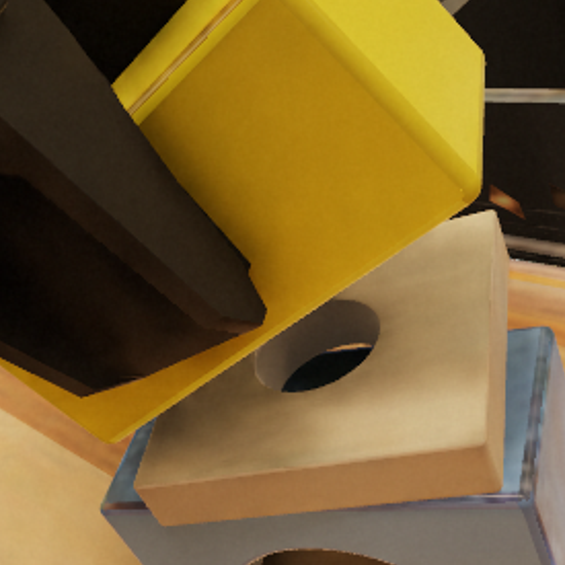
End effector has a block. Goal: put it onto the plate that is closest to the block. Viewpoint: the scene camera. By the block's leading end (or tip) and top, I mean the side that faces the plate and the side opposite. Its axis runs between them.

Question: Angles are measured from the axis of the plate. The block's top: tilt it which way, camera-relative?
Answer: Toward the camera.

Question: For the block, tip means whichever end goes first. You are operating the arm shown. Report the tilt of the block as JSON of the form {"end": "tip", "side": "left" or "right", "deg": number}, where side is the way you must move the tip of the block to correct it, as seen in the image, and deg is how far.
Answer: {"end": "tip", "side": "left", "deg": 21}

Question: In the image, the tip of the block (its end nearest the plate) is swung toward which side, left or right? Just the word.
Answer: right

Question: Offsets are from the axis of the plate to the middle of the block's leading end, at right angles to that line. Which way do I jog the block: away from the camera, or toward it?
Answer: away
